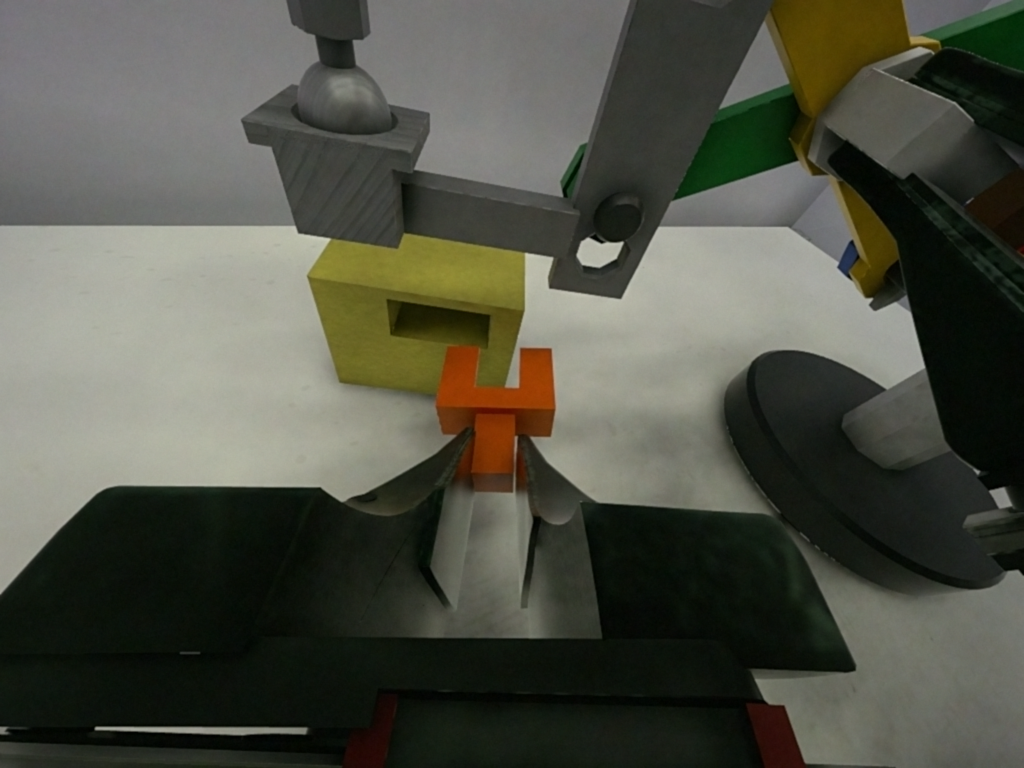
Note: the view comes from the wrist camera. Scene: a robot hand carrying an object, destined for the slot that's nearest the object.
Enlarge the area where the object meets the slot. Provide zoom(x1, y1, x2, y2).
zoom(250, 220, 630, 600)
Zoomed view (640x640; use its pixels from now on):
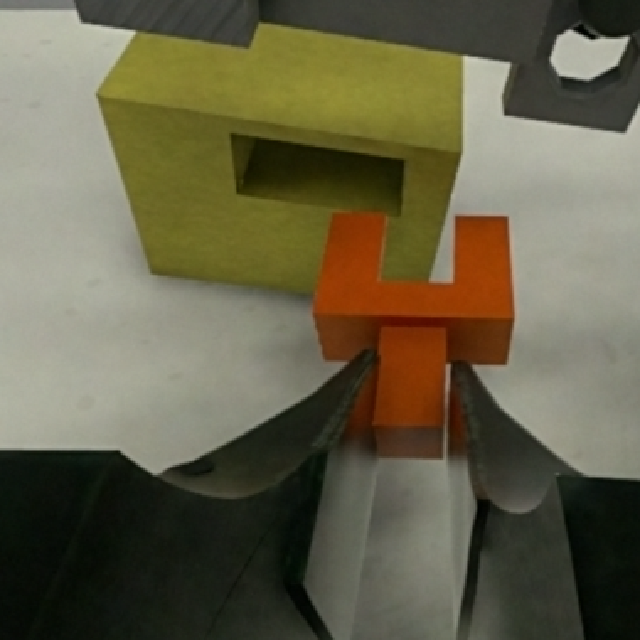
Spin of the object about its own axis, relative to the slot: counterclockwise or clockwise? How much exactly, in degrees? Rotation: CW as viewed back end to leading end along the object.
10 deg counterclockwise
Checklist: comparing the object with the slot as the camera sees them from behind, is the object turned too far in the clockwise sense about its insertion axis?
No
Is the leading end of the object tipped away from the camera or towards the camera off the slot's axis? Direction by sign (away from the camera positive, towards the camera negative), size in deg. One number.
1
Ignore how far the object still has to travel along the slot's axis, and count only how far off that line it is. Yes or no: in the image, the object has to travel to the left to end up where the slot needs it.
Yes
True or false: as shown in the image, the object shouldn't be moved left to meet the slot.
False
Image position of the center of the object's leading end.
(421, 240)
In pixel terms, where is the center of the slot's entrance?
(320, 178)
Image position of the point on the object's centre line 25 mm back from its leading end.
(416, 309)
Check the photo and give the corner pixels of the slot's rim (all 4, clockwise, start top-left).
(229, 132), (409, 160), (399, 218), (236, 195)
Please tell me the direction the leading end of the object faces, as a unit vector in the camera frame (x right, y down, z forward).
[0.03, -0.76, 0.65]
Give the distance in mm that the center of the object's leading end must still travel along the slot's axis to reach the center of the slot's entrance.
20.4 mm
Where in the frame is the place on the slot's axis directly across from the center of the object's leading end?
(309, 226)
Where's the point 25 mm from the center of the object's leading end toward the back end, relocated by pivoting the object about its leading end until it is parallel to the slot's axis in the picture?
(416, 310)
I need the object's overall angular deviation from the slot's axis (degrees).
1
